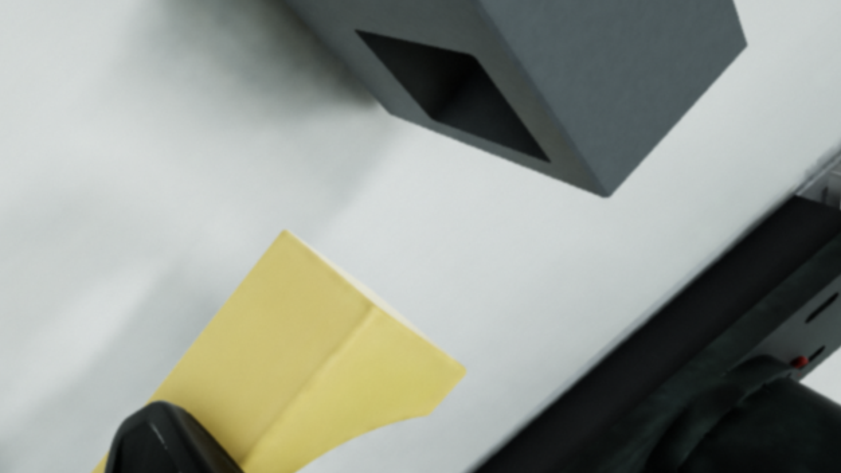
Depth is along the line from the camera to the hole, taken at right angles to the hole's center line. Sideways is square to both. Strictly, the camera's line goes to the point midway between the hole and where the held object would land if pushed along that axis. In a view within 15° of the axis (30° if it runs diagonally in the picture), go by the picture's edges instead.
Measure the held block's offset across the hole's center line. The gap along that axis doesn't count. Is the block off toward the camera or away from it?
toward
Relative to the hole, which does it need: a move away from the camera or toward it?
away
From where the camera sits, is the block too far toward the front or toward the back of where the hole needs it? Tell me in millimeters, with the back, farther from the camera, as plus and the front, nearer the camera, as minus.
-3.7 mm
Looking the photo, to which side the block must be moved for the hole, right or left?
Left
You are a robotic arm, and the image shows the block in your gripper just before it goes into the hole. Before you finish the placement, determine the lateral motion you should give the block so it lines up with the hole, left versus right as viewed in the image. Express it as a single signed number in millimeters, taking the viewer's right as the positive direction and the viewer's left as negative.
-10.9 mm
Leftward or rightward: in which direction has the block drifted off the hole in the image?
Rightward
